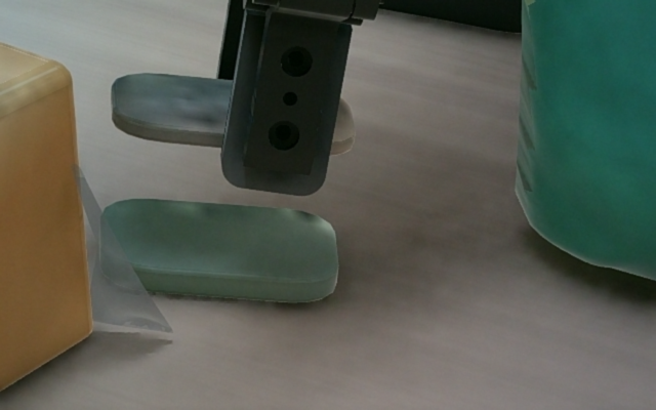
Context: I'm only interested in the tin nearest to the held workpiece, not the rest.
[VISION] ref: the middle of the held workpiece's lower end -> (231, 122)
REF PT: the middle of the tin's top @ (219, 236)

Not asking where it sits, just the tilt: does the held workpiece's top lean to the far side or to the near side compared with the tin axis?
Far side
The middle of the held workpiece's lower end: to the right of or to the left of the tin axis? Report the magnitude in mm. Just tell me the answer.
Right, 0.1 mm
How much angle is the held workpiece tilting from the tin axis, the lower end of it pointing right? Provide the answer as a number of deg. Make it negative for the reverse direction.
-0.6
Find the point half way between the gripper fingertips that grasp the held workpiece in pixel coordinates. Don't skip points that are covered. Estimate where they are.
(268, 126)
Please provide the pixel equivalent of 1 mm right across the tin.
4.5
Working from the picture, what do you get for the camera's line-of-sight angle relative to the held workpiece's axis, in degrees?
72.4 deg
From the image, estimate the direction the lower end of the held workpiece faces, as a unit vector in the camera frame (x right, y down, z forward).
[-0.12, 0.94, 0.33]
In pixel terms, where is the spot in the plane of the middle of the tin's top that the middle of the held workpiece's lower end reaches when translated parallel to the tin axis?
(220, 237)
